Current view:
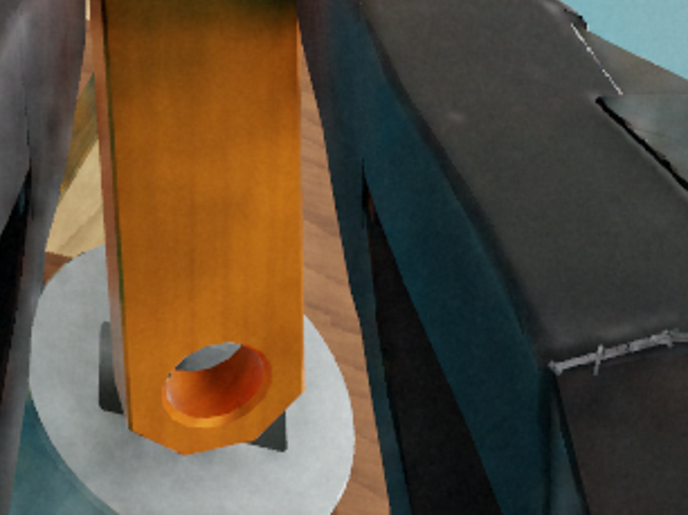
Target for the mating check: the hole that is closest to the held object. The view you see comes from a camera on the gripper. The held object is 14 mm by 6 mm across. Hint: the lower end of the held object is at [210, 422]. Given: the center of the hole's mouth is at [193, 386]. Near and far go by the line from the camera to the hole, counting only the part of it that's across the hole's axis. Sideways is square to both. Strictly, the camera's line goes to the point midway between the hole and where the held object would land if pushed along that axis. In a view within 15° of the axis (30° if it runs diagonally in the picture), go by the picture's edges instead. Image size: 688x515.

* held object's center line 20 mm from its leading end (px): [203, 231]
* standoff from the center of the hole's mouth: 4 mm
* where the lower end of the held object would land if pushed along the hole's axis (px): [192, 447]
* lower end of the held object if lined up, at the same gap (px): [211, 360]
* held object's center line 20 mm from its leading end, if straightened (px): [317, 271]

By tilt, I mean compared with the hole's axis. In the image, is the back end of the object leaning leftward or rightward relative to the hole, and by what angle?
Leftward, 25.7°

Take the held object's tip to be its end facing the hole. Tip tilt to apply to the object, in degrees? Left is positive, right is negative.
+25.7°

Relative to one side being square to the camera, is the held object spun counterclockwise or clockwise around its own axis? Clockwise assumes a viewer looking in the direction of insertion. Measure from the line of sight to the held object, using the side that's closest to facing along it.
counterclockwise

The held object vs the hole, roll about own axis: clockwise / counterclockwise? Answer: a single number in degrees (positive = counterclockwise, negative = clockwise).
11.1

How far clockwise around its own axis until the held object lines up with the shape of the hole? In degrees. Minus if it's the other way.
11.1

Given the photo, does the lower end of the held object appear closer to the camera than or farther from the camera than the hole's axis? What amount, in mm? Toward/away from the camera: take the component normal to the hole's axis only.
5 mm closer
